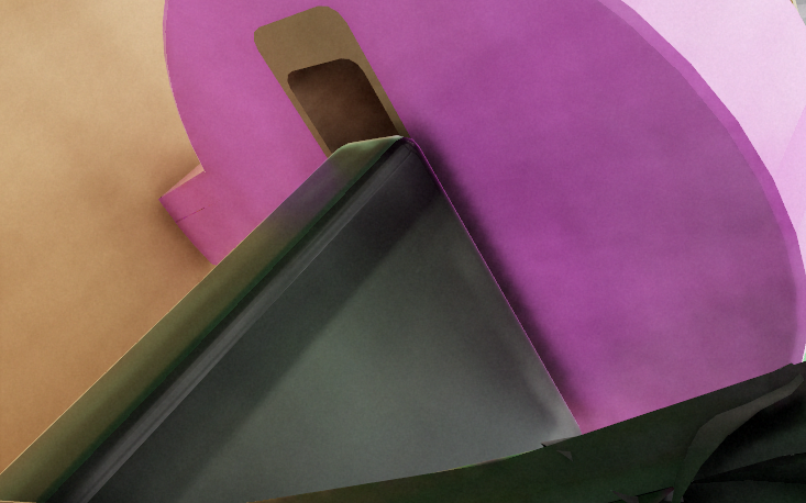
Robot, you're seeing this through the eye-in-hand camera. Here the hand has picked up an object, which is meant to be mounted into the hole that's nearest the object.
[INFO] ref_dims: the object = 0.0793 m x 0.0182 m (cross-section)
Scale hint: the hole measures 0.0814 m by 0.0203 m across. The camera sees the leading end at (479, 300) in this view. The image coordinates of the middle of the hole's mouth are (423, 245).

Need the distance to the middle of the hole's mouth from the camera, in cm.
13.2 cm
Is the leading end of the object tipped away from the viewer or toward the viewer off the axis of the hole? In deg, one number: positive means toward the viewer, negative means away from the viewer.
-0.5
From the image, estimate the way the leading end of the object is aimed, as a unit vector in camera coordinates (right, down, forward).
[0.55, -0.66, 0.52]
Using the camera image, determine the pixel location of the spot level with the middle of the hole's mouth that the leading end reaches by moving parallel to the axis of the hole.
(487, 289)
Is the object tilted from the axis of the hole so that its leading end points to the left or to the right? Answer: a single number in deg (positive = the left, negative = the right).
-0.5
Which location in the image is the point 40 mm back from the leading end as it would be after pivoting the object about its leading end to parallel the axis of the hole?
(358, 475)
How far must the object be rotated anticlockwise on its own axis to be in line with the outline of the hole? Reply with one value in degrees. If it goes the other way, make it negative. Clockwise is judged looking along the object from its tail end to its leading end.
-1.9
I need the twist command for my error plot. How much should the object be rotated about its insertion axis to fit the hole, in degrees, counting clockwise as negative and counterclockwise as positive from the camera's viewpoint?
-1.9°
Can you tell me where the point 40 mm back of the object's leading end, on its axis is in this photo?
(356, 473)
